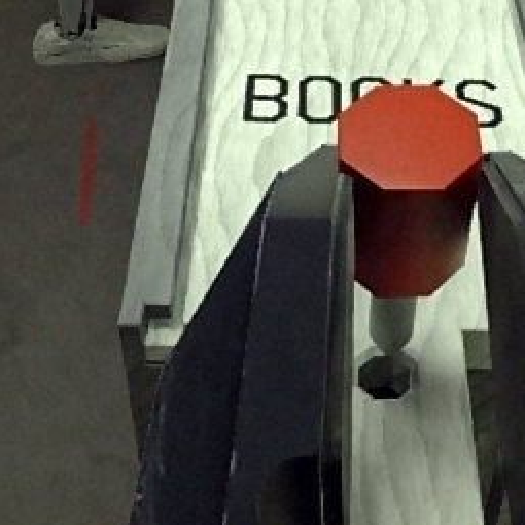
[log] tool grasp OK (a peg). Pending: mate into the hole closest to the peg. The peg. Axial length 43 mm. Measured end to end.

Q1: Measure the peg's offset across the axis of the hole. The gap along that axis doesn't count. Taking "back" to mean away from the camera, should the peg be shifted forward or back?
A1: forward

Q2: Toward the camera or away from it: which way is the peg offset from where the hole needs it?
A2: Away

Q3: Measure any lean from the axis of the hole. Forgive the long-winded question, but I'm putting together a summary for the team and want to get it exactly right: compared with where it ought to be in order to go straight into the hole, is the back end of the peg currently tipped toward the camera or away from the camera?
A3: Toward

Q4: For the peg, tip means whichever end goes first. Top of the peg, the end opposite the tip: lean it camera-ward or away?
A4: Away

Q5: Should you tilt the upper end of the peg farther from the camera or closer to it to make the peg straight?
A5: farther
